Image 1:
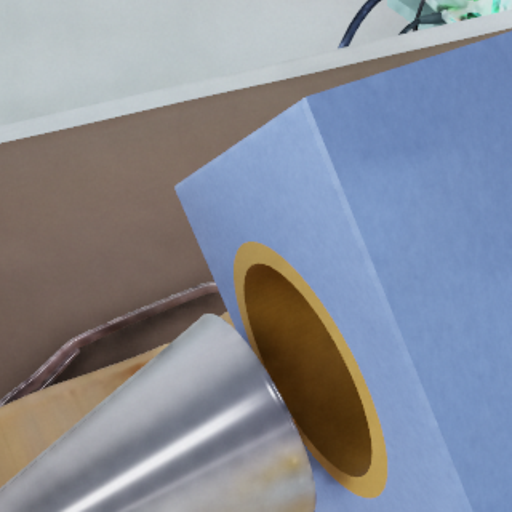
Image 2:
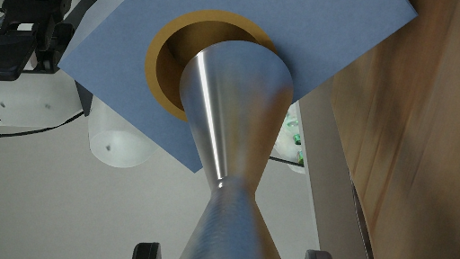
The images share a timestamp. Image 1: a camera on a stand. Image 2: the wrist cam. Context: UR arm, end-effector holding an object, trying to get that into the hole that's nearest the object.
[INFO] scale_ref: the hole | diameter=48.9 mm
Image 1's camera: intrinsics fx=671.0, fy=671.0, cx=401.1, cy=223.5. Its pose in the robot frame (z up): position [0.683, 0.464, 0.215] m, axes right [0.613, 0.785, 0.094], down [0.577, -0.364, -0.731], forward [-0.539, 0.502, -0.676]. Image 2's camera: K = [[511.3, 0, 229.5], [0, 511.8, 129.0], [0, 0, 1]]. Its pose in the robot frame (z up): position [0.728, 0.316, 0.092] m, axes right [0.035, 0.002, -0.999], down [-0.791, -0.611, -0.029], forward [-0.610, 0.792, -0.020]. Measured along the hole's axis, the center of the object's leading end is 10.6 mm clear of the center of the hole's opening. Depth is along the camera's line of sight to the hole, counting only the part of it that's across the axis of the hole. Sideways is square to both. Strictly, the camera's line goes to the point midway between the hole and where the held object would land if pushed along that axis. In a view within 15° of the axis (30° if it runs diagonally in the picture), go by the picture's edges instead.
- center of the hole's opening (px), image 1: (302, 370)
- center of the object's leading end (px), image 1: (253, 414)
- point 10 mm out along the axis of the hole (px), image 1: (259, 394)
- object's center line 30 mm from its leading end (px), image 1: (114, 495)
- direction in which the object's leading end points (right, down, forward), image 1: [0.77, -0.36, 0.53]
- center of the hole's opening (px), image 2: (212, 72)
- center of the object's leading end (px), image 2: (236, 91)
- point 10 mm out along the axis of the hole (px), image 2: (211, 85)
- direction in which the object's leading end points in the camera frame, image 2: [0.03, -0.59, 0.81]
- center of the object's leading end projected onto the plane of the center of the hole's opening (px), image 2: (236, 78)
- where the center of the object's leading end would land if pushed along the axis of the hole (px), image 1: (296, 390)

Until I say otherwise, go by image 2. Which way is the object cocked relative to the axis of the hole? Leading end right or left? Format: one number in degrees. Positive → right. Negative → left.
1.5

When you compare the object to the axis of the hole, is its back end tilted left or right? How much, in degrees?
left, 1.5°

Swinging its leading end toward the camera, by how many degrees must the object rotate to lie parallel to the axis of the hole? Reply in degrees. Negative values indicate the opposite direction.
1.1

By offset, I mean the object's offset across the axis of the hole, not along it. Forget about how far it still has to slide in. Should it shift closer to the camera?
Yes

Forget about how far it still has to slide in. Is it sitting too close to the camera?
No

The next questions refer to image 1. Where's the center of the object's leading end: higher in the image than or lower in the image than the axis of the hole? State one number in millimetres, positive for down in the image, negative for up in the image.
3.0

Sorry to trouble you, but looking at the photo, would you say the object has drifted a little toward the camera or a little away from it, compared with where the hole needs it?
away

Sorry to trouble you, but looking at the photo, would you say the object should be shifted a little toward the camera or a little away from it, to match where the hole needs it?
toward
